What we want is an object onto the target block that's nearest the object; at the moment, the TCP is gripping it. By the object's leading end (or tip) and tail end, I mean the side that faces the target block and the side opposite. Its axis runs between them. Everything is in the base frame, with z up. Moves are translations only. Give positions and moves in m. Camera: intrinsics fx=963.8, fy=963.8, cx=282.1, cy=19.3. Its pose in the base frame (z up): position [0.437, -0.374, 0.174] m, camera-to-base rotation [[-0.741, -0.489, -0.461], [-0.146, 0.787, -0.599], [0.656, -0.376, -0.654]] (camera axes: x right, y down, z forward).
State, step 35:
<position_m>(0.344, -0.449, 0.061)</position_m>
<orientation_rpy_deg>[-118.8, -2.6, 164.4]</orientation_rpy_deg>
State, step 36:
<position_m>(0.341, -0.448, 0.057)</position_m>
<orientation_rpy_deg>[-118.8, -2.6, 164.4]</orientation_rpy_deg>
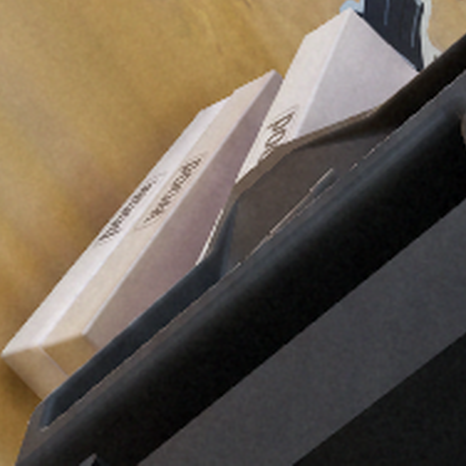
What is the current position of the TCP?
(0.341, -0.448, 0.057)
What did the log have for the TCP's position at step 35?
(0.344, -0.449, 0.061)
